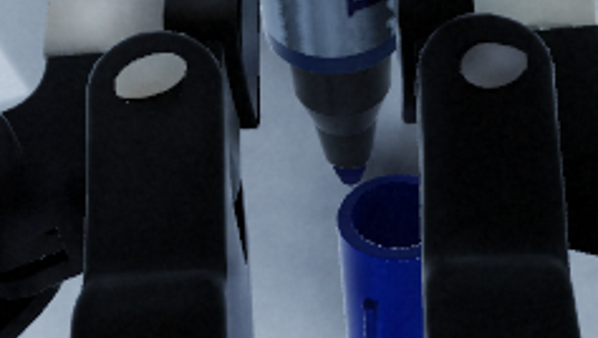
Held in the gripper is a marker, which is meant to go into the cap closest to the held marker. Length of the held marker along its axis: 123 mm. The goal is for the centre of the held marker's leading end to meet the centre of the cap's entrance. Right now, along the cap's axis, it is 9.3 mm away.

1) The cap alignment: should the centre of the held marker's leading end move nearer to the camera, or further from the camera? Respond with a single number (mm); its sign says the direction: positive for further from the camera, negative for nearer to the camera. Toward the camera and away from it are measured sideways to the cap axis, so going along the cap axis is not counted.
3.0

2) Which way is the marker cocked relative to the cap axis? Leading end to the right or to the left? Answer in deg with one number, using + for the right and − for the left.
1

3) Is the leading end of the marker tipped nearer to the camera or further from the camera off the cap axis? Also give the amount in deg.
Further, 8°
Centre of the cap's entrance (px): [397, 214]
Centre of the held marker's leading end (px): [351, 183]
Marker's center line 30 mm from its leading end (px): [337, 28]
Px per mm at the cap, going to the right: 6.9
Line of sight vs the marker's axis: 40°
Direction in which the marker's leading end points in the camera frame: [0.06, 0.72, 0.69]
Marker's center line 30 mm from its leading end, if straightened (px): [341, 7]
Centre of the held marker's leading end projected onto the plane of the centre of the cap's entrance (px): [354, 231]
